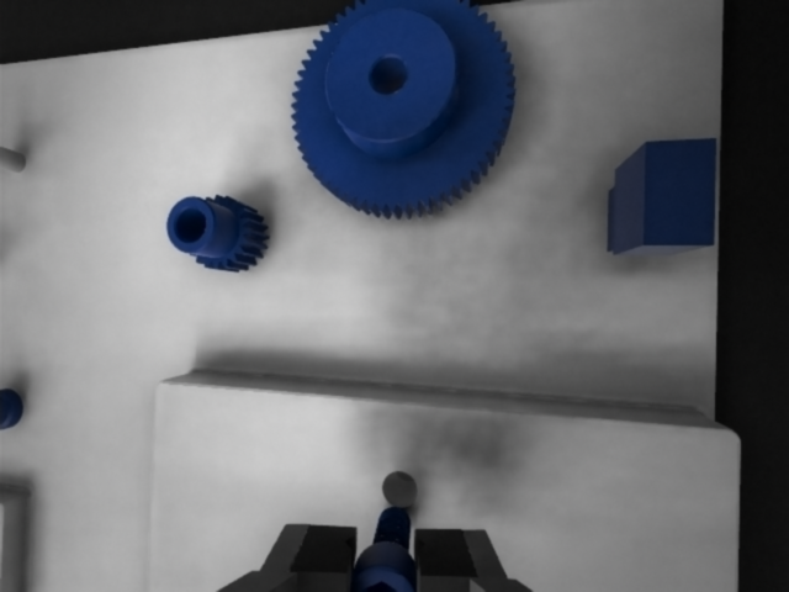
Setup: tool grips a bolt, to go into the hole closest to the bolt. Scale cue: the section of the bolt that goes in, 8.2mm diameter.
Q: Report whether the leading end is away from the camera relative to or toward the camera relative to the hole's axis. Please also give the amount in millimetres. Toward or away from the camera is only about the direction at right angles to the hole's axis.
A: away, 7.6 mm
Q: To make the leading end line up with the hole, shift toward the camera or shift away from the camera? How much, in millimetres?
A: toward, 7.6 mm
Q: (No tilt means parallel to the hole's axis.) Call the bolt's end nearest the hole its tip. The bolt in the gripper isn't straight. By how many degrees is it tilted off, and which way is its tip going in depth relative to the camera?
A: 6°, tip away from the camera
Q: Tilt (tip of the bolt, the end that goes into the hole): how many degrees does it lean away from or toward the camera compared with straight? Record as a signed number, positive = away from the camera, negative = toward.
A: 6°
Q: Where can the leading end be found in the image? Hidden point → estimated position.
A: (394, 522)
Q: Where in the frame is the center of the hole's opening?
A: (399, 489)
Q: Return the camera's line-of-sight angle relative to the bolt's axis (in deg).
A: 27°
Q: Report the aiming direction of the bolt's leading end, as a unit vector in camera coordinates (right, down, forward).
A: [0.08, 0.09, 0.99]
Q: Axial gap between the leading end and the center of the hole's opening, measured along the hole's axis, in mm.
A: 1.4 mm
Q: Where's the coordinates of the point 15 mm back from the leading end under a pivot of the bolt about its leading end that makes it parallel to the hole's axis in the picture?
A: (381, 563)
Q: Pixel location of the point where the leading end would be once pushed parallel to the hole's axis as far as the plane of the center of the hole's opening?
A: (395, 519)
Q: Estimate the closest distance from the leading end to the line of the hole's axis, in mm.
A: 7.8 mm
